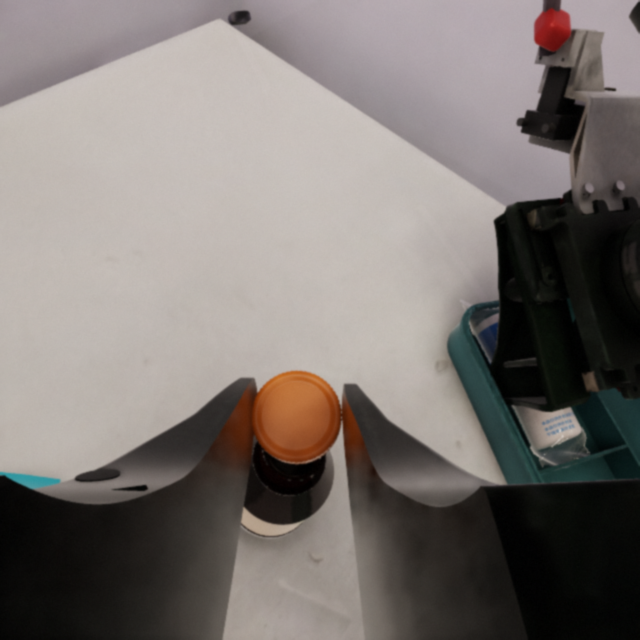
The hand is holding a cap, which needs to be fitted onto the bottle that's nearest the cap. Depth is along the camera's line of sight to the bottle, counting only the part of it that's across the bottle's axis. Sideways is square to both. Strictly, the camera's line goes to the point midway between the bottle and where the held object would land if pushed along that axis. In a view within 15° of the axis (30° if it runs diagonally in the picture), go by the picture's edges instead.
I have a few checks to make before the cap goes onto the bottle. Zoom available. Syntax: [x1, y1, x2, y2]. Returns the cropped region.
[210, 340, 390, 520]
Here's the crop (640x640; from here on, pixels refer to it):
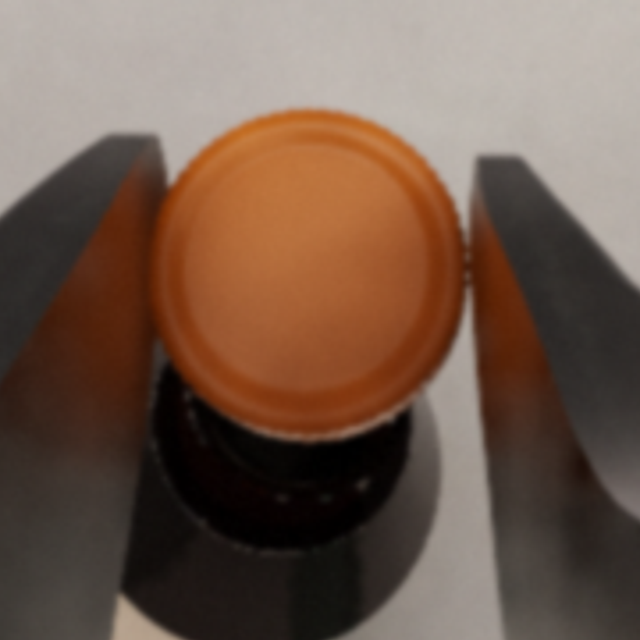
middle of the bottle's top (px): [303, 379]
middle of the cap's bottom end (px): [313, 283]
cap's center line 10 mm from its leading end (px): [309, 273]
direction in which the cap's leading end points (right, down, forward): [-0.01, 0.30, 0.96]
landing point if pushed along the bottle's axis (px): [287, 339]
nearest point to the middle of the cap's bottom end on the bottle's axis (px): [330, 326]

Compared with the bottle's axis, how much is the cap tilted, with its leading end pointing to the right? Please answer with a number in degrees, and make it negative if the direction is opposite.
4

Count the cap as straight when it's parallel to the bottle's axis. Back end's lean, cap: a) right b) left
b

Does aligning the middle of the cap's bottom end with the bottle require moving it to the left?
no

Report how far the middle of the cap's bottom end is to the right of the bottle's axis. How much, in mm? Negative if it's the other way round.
-3.3

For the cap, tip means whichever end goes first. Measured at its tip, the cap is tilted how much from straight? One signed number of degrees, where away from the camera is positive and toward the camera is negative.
+17°

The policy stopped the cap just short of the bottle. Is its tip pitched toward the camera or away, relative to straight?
Its tip is pitched away from the camera.
